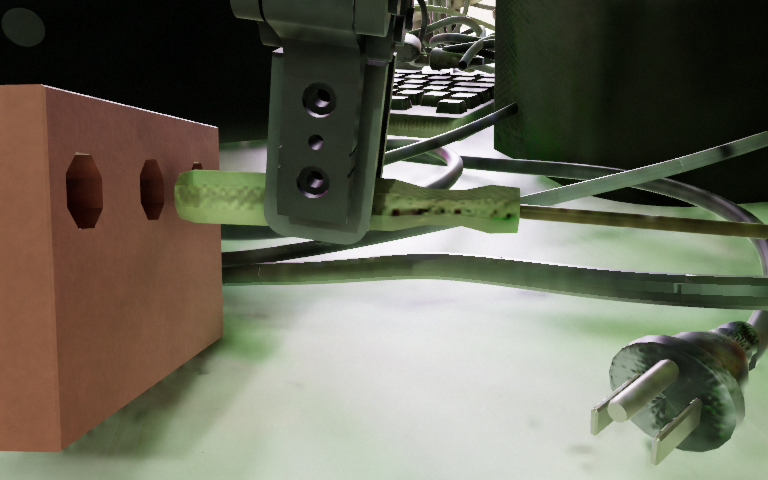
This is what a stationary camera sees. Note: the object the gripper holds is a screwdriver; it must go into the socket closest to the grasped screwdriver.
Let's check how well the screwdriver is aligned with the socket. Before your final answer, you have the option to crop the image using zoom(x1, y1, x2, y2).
zoom(100, 80, 310, 290)
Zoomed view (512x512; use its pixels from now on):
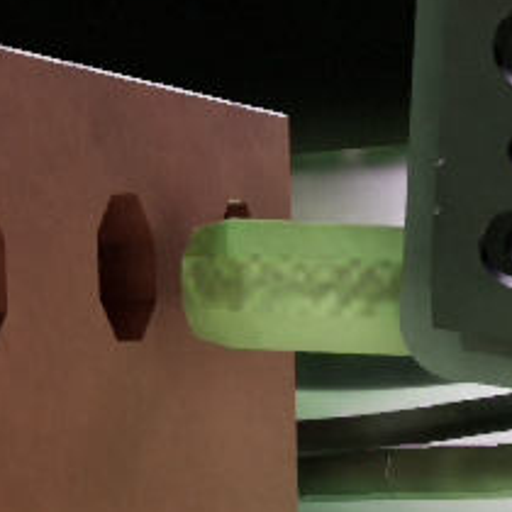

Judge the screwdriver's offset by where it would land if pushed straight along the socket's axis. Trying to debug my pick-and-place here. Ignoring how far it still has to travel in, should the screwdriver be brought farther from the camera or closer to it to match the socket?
Closer

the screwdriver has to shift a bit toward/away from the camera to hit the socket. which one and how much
toward, 9.6 mm

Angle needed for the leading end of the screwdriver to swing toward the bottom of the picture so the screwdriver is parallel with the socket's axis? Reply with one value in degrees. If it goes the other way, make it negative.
+2

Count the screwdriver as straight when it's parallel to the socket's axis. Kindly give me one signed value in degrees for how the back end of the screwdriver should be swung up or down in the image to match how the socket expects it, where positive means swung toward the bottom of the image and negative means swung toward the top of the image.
-2°

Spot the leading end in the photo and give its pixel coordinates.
(200, 282)

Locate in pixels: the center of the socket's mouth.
(128, 266)

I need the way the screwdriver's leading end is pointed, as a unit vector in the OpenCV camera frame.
[-1.00, -0.04, 0.09]

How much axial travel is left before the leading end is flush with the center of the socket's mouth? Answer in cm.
0.30 cm

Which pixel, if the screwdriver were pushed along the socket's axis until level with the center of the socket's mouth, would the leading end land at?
(169, 282)
